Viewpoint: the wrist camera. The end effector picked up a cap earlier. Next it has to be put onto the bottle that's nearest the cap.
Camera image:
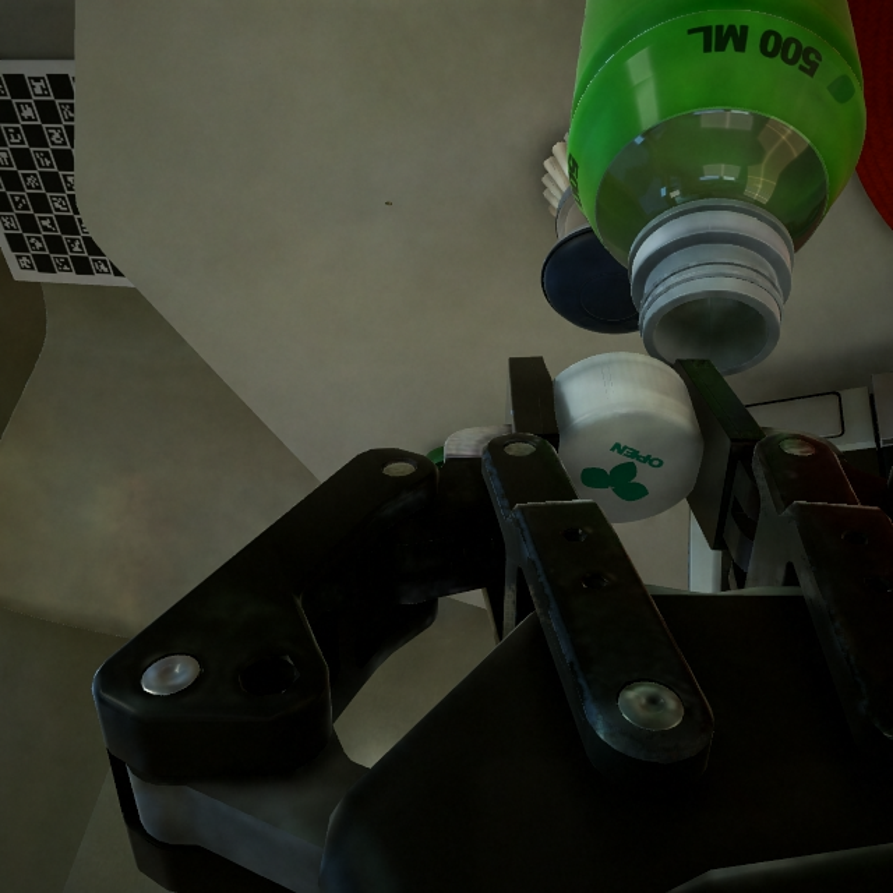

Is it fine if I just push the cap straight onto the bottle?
Not yet. Swing the cap's back end 11.4 degrees left and 12.6 degrees away from the camera, pivoting on its leading end. Move the cap 18.0 mm right and 7.5 mm toward the camera. Then guide it straight on.
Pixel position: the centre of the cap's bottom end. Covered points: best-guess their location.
(611, 411)
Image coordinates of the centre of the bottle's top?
(709, 337)
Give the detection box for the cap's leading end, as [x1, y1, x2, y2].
[535, 348, 688, 466]
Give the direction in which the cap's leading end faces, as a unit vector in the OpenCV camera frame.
[0.01, -0.67, 0.74]
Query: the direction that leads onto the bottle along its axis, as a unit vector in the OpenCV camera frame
[0.17, -0.82, 0.55]
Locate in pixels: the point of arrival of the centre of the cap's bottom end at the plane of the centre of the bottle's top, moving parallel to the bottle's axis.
(615, 361)
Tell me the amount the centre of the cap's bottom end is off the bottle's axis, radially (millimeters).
19.5
